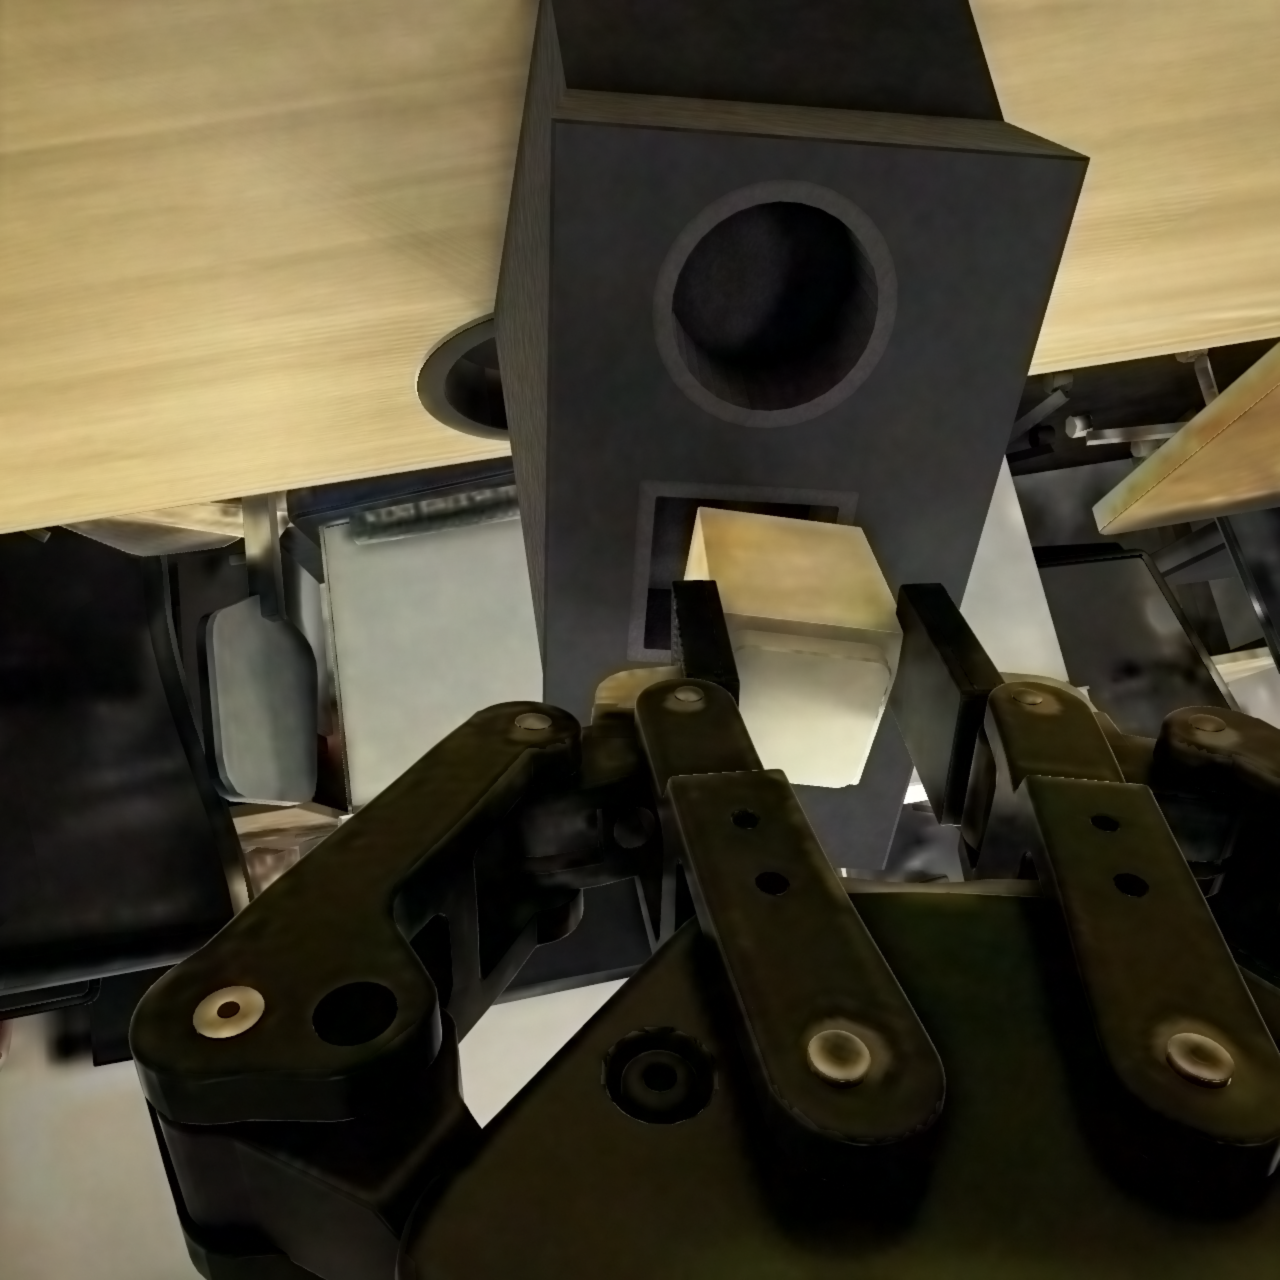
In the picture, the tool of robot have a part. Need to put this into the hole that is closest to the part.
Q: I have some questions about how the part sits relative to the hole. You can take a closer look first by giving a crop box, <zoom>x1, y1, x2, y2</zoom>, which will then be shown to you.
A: <zoom>570, 380, 1010, 820</zoom>
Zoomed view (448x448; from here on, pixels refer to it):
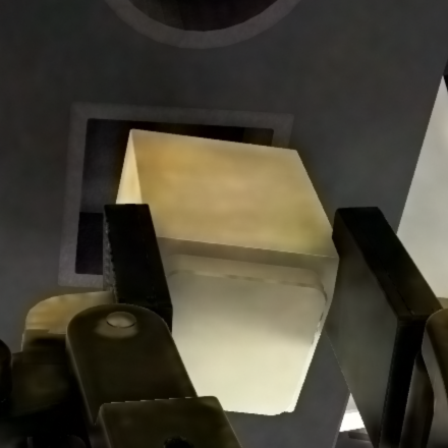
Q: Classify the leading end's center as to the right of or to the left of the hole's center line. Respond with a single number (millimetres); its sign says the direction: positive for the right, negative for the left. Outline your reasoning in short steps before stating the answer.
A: Leading end at (196, 212), hole at (169, 204)
Gap along the axis ≈ 10.0 mm
Pushed straight in, it lands at (190, 186)
Its miss has a component of 24.0 px to the right
Scale that way ≈ 4.94 px/mm
Offset = 24.0 / 4.94 = 4.9 mm
So: 4.9
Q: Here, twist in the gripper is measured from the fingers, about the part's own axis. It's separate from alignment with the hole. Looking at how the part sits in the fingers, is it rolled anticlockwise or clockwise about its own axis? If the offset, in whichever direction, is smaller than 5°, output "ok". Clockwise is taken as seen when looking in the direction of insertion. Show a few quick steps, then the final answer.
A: Across its leading end, its midline runs from (115, 202) to (275, 221)
Square in the fingers, that would run from (114, 212) to (277, 211)
So it's rolled about 8° clockwise
So: Clockwise
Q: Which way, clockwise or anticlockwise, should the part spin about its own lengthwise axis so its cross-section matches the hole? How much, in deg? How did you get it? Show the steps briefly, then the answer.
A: Across its leading end, its midline runs from (115, 202) to (275, 221)
Matched to the hole, that would run from (114, 208) to (277, 216)
So it's rolled about 5° clockwise
So: Anticlockwise, 5°
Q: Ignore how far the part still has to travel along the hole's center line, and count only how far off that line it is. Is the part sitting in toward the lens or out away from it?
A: in
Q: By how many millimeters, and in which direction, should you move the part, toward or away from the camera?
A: 3.2 mm away from the camera
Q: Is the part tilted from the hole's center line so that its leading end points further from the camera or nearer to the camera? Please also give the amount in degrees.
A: Further, 1°
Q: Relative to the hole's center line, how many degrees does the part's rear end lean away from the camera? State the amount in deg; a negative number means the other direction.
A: -1
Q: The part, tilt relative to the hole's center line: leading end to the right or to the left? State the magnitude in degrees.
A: Left, 1°
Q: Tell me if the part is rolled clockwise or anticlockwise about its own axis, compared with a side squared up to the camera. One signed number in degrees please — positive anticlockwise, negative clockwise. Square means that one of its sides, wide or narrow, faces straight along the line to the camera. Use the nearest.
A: -24
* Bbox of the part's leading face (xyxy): [102, 127, 297, 288]
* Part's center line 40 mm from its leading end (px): (226, 335)
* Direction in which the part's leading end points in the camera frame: [-0.02, -0.54, 0.84]
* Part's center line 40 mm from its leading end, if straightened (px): (223, 339)
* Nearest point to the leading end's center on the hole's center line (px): (174, 230)
